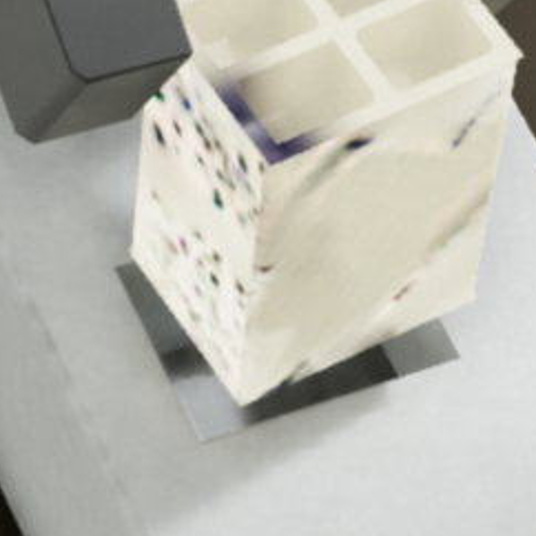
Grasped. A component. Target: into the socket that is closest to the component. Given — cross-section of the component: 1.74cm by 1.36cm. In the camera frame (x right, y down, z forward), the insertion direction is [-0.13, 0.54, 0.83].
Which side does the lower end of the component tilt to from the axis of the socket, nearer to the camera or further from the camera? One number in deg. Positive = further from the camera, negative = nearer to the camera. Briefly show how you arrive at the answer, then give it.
If it were straight, the component would be seen about 36° from end-on
It's seen about 37° from end-on
Its top leans 37 - 36 = 1° further from the camera, so its lower end points nearer to the camera
Answer: -1
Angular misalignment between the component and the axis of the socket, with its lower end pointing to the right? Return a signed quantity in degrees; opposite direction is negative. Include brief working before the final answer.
Lower end at (302, 273)
20 mm back along its center line: (330, 72)
If it were straight, that would be at (329, 77)
The difference has a component of 0.9 px to the right
At about 17.01 px/mm, that's 0.9 / 17.01 = 0.1 mm
Its top leans asin(0.1 / 20) = 0° that way
Answer: 0
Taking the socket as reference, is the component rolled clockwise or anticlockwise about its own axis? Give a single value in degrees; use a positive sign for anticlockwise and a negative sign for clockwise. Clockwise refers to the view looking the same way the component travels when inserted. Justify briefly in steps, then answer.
Across its lower end, its midline runs from (183, 327) to (419, 221)
Matched to the socket, that would run from (174, 312) to (428, 235)
So it's rolled about 8° anticlockwise
Answer: 8
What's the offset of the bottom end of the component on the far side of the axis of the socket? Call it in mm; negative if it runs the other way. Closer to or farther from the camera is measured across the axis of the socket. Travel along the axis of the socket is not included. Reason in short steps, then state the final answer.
Lower end at (302, 273), socket at (287, 312)
Gap along the axis ≈ 6.4 mm
Pushed straight in, it lands at (295, 332)
Its miss has a component of 18.2 px nearer to the camera
Scale that way ≈ 12.83 px/mm
Offset = 18.2 / 12.83 = 1.4 mm
Answer: -1.4
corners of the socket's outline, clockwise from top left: (113, 267), (370, 189), (460, 358), (200, 441)
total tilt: 1 degree
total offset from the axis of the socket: 1.6 mm
